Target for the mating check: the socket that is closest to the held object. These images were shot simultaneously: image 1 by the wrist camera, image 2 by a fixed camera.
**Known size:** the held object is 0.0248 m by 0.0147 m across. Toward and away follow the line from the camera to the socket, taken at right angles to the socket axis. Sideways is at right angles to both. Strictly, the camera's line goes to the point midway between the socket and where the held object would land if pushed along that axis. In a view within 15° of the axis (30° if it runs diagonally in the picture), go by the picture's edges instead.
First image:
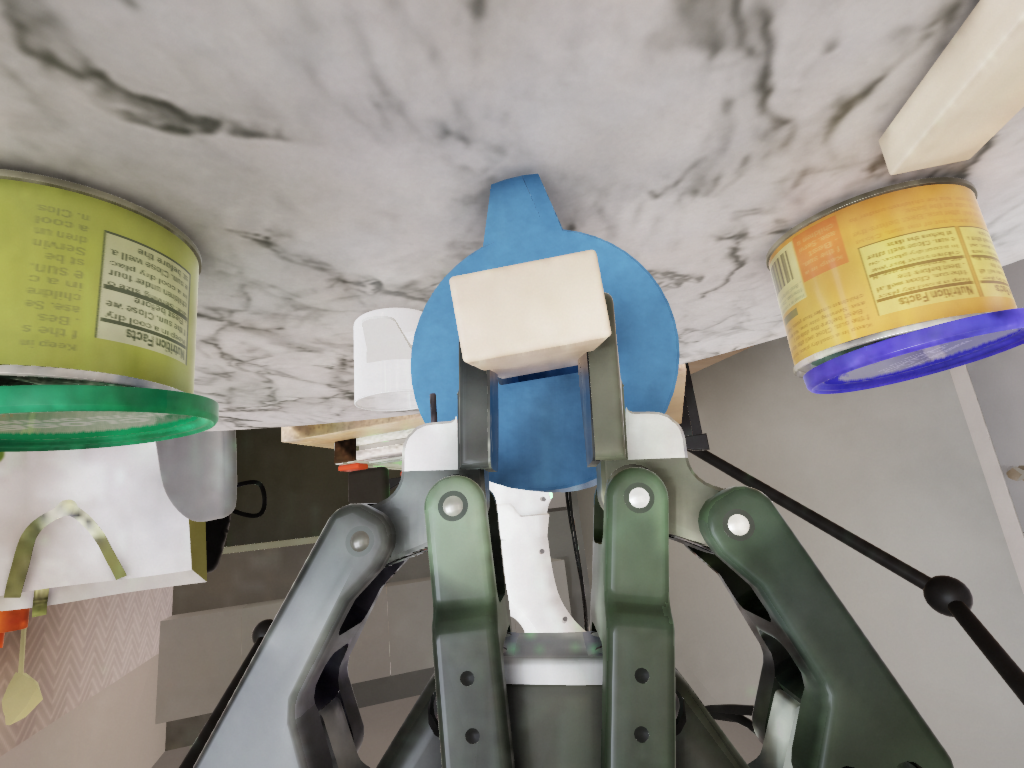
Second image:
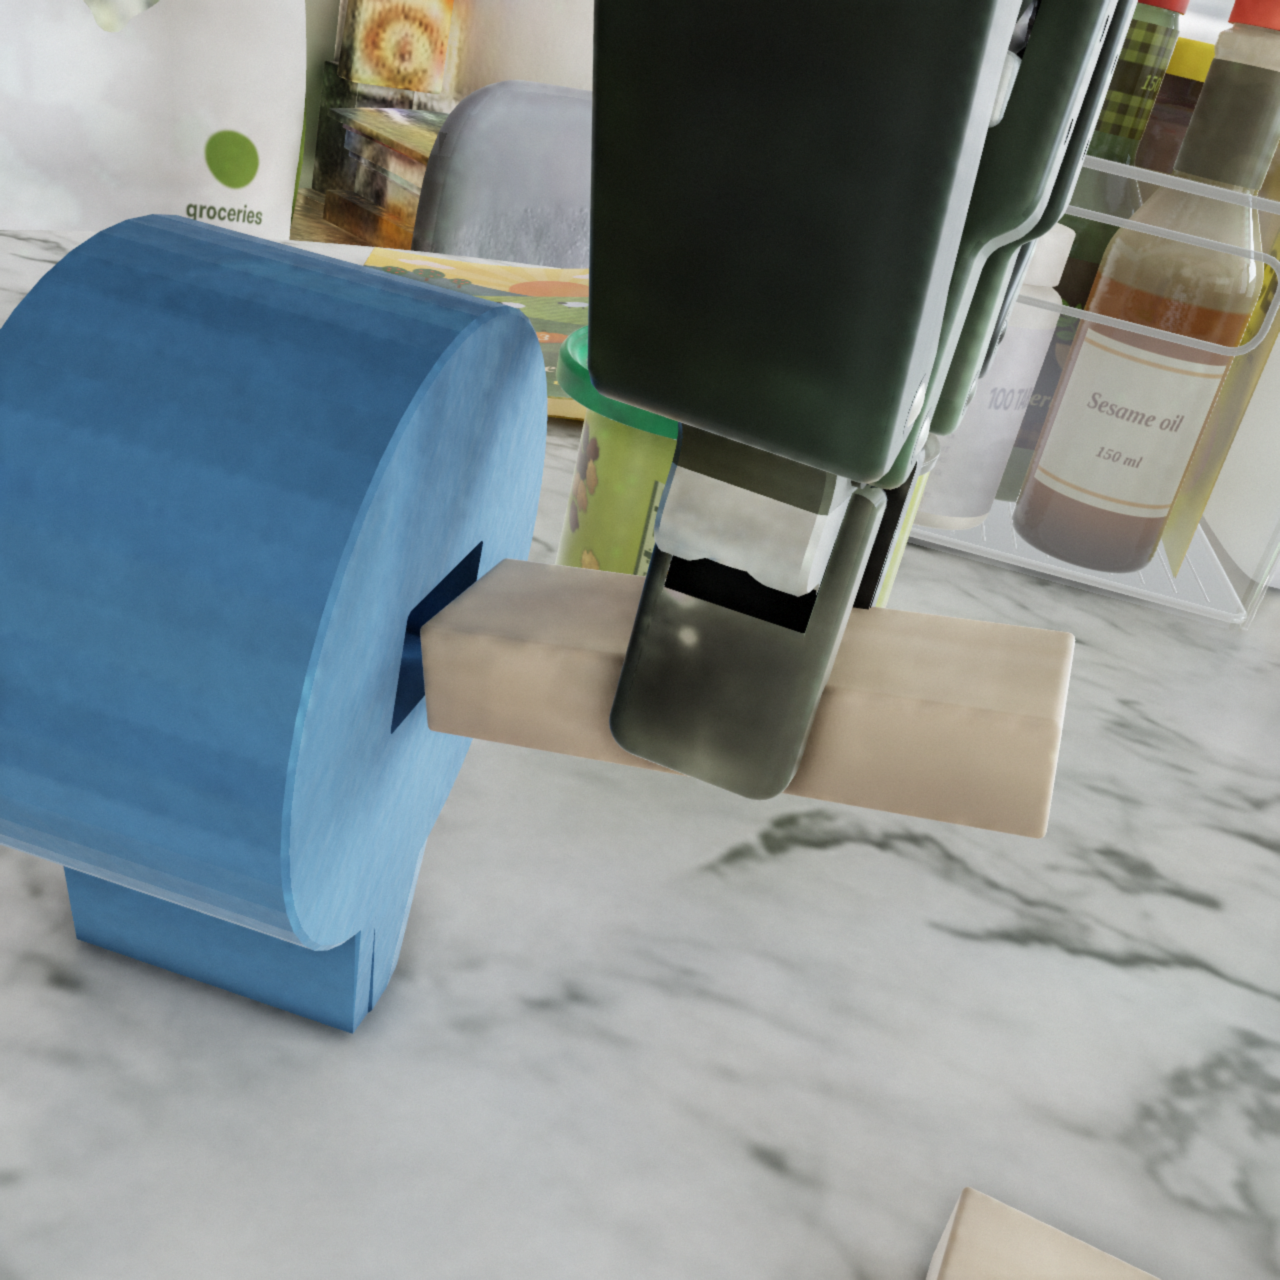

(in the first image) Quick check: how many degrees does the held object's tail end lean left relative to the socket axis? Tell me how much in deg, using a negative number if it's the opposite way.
-2
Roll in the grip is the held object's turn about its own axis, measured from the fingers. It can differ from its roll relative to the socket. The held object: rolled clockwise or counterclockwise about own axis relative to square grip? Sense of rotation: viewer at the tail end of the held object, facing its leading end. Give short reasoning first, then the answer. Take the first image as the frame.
Across its leading end, its midline runs from x=496, y=356 to x=575, y=341
Square in the fingers, that would run from x=496, y=351 to x=575, y=347
So it's rolled about 8° counterclockwise
=> counterclockwise
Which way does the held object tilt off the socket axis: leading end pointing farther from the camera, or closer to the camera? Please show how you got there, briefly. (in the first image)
If it were straight, the held object would be seen about 19° from end-on
It's seen about 5° from end-on
Its tail end leans 19 - 5 = 14° closer to the camera, so its leading end points farther from the camera
=> farther
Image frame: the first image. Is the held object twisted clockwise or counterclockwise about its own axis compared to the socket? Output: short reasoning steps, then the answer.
Across its leading end, its midline runs from x=496, y=356 to x=575, y=341
Matched to the socket, that would run from x=496, y=355 to x=575, y=343
So it's rolled about 2° counterclockwise
=> counterclockwise
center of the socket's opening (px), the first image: x=537, y=352
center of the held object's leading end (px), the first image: x=535, y=349
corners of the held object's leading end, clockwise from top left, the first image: x=492, y=333, x=570, y=318, x=579, y=365, x=500, y=379
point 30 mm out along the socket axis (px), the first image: x=520, y=320
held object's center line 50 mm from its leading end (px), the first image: x=532, y=327
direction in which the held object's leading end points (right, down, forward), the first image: [0.06, 0.03, 1.00]
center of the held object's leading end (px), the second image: x=465, y=640
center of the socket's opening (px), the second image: x=439, y=632
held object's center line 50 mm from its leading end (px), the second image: x=841, y=698
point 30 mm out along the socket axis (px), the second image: x=655, y=698
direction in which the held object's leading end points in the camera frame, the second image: [-0.94, -0.14, 0.31]
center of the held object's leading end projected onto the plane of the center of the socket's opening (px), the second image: x=439, y=632
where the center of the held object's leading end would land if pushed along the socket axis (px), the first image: x=537, y=352
